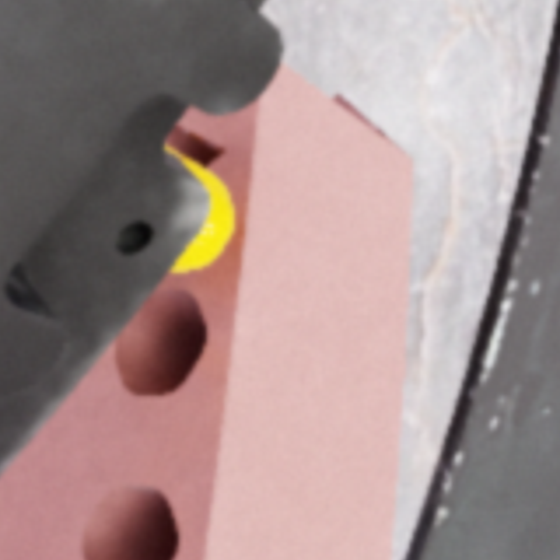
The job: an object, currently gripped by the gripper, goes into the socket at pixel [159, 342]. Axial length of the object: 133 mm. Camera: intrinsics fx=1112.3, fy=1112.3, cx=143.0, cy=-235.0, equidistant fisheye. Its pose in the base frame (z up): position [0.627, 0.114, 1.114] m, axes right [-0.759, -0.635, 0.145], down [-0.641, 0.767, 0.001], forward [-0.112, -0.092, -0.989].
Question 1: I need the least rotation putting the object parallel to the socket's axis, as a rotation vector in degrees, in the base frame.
[1, -13, -3]
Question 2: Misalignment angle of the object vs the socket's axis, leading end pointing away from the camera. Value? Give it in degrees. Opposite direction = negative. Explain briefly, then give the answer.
If it were straight, the object would be seen about 43° from end-on
It's seen about 57° from end-on
Its rear end leans 57 - 43 = 14° farther from the camera, so its leading end points closer to the camera
So: -14
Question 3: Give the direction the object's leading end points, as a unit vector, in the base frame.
[-0.98, -0.06, -0.18]
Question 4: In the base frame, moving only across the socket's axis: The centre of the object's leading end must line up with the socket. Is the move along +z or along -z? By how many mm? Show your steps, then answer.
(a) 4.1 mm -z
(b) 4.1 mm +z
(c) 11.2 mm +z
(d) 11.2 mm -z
Move down in the image ≈ 18.5 mm, along [-0.14, 0.93, 0.33]
Move farther from the camera ≈ 2.3 mm, along [0.37, 0.36, -0.86]
z: 18.5 × 0.33 + 2.3 × -0.86 = 4.1 mm
So: b
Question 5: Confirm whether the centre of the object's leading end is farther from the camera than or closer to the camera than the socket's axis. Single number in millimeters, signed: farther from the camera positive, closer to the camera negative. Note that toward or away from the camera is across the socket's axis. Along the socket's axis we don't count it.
-2.3
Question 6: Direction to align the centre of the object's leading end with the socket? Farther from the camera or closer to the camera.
farther
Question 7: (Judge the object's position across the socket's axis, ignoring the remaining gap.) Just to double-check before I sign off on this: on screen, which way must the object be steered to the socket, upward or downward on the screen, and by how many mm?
Downward, 18.5 mm
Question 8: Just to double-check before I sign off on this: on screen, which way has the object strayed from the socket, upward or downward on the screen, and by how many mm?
Upward, 18.5 mm
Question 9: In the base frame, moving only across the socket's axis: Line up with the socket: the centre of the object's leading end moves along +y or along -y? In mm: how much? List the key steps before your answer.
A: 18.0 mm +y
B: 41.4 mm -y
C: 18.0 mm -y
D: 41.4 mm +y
Move down in the image ≈ 18.5 mm, along [-0.14, 0.93, 0.33]
Move farther from the camera ≈ 2.3 mm, along [0.37, 0.36, -0.86]
y: 18.5 × 0.93 + 2.3 × 0.36 = 18.0 mm
So: A
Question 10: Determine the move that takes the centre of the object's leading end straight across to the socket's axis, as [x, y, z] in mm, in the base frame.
[-1.7, 18.1, 4.0]
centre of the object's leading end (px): (215, 238)
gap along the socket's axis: 1.6 mm
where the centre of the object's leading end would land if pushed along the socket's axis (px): (221, 241)
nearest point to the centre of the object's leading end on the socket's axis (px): (152, 339)
